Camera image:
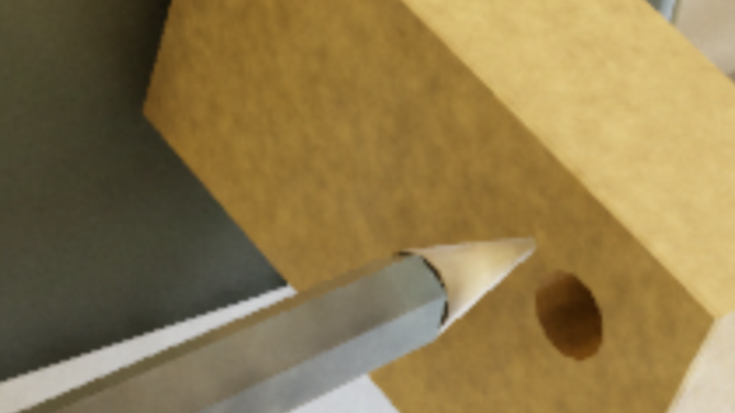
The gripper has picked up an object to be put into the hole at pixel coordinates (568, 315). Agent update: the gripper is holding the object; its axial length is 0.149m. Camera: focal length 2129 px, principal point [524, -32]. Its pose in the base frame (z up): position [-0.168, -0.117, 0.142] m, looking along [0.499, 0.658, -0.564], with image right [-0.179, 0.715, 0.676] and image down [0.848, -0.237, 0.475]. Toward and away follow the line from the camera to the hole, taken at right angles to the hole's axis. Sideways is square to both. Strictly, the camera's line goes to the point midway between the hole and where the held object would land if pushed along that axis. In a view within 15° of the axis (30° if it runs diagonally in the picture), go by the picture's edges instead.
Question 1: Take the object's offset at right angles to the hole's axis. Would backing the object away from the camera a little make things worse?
No

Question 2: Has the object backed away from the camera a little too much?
No

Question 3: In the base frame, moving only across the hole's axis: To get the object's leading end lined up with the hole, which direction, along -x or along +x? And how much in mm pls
11 mm +x

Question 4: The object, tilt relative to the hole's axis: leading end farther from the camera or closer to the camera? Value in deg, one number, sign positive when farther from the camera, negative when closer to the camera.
15

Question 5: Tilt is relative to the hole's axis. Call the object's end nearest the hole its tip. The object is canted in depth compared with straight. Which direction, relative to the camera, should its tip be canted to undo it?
Toward the camera

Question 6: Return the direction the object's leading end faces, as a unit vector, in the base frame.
[0.19, 0.97, -0.17]

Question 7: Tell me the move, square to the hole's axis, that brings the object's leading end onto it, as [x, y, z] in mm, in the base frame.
[10.9, 0.0, -0.4]

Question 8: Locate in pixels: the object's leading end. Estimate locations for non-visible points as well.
[531, 243]

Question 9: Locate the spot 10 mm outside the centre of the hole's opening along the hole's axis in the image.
[480, 358]

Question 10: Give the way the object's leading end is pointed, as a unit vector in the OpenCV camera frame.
[0.54, -0.14, 0.83]

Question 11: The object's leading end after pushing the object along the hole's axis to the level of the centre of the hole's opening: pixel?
[597, 213]

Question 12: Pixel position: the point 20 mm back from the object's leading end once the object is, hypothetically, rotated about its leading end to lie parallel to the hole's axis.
[331, 333]
